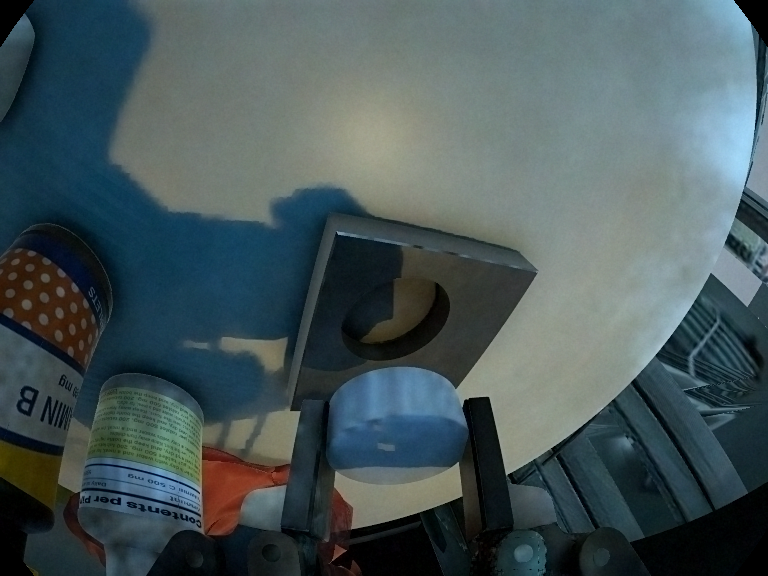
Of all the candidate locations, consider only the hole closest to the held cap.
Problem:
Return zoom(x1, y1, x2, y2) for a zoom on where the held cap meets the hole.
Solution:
zoom(260, 220, 570, 530)
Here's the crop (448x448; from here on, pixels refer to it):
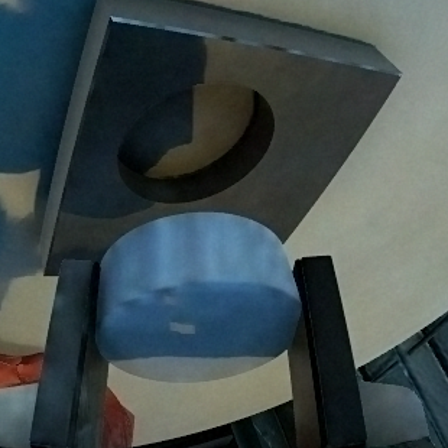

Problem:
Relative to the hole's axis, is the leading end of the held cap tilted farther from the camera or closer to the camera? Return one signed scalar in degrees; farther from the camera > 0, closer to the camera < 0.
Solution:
+12

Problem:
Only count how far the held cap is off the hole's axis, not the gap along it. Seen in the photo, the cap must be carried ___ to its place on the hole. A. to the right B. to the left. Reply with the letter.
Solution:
A

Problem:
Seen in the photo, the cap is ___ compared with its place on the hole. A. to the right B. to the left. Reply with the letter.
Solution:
B

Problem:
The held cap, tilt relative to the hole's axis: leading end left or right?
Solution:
Right

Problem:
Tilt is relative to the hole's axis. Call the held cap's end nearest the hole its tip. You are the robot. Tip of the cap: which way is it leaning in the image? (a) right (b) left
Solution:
a

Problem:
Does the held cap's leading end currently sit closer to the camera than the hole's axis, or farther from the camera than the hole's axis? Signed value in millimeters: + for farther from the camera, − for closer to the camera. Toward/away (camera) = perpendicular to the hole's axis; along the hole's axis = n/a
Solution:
+3

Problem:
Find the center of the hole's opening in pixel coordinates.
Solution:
[199, 149]

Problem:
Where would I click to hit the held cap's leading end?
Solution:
[193, 278]

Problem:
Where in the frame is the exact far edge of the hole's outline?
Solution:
[214, 194]

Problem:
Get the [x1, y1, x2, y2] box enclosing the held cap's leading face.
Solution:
[98, 212, 286, 326]

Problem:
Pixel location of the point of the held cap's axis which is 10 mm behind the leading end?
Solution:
[198, 318]

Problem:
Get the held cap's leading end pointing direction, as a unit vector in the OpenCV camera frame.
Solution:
[-0.08, -0.50, 0.86]

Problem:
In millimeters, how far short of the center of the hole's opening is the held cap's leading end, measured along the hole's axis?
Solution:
30 mm

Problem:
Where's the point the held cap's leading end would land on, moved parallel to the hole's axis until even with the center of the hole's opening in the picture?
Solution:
[156, 174]

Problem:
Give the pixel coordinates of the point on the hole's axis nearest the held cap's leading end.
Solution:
[246, 251]
